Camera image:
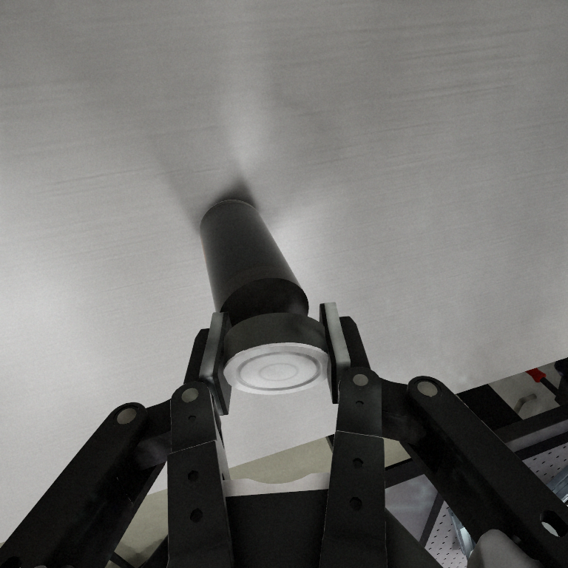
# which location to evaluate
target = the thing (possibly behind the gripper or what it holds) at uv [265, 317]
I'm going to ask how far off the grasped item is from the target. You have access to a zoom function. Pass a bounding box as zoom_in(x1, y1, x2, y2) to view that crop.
zoom_in(180, 240, 370, 430)
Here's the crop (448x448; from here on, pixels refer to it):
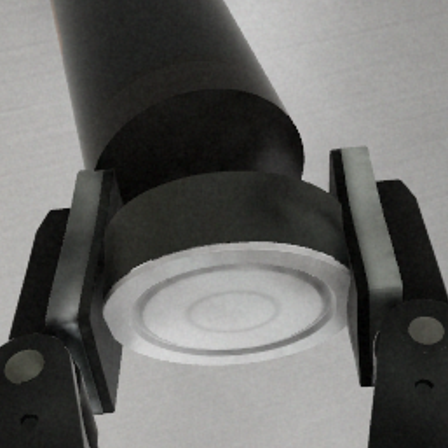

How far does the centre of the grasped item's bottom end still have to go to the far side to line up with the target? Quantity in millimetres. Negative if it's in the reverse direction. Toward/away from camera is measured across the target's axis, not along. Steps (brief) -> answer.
Leading end at (227, 241), target at (201, 181)
Gap along the axis ≈ 18.0 mm
Pushed straight on, it lands at (202, 174)
Its miss has a component of 6.2 px to the near side
Scale that way ≈ 4.11 px/mm
Offset = 6.2 / 4.11 = 1.5 mm
Answer: 1.5

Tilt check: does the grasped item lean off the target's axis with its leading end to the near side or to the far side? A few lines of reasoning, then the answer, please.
If it were straight, the grasped item would be seen about 46° from end-on
It's seen about 60° from end-on
Its rear end leans 60 - 46 = 14° to the far side, so its leading end points to the near side
Answer: Near side

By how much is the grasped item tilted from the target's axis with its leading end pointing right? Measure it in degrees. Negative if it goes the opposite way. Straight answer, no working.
15

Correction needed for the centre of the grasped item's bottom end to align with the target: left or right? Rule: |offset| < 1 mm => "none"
none

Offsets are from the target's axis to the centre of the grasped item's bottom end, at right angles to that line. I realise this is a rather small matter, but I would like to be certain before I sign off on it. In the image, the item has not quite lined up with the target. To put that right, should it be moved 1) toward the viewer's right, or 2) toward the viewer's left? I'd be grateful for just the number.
2

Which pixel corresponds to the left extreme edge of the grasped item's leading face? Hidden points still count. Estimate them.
(109, 259)

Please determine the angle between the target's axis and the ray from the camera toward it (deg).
41

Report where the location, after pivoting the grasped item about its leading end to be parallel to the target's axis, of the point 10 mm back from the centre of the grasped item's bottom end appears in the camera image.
(244, 284)

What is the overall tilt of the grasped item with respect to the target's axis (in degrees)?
20
